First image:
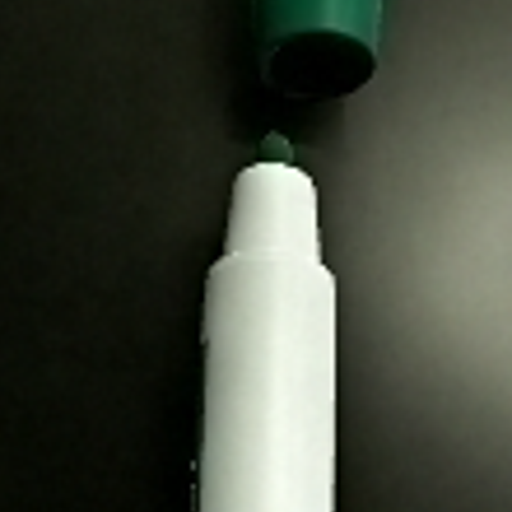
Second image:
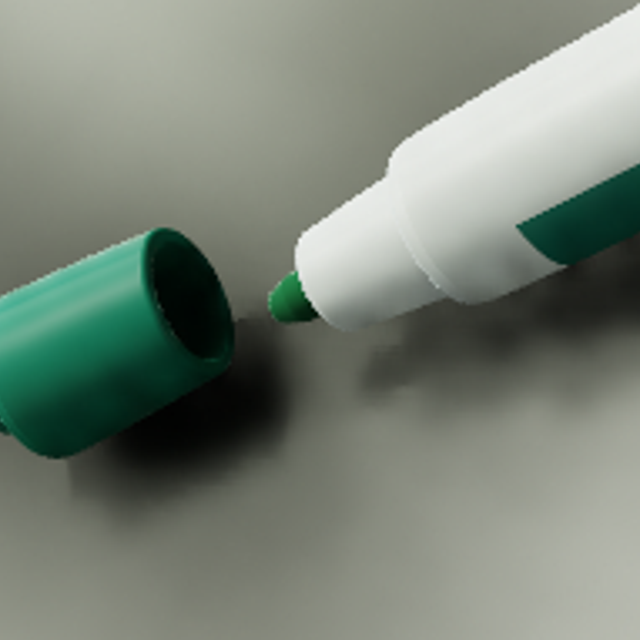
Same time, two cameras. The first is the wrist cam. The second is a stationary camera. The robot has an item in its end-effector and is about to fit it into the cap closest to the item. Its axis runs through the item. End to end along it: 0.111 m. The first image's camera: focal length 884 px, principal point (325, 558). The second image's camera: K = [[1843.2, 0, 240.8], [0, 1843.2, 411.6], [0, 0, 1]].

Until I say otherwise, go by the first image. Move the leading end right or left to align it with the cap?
Right
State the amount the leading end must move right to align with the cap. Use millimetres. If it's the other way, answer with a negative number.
5
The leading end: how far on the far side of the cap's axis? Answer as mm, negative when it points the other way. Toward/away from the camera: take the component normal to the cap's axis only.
0
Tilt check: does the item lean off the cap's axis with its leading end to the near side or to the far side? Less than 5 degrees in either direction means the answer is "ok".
Far side
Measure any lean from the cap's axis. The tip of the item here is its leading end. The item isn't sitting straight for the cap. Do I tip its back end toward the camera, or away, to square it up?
Away
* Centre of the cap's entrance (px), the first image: (316, 68)
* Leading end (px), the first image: (275, 140)
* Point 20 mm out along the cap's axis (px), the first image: (313, 208)
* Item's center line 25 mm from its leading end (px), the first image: (269, 309)
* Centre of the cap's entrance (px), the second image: (191, 300)
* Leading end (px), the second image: (276, 309)
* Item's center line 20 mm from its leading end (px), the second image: (433, 228)
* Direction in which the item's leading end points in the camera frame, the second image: [-0.74, 0.36, 0.57]
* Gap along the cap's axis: 10 mm
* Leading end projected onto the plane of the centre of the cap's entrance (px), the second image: (196, 344)
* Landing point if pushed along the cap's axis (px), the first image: (277, 68)
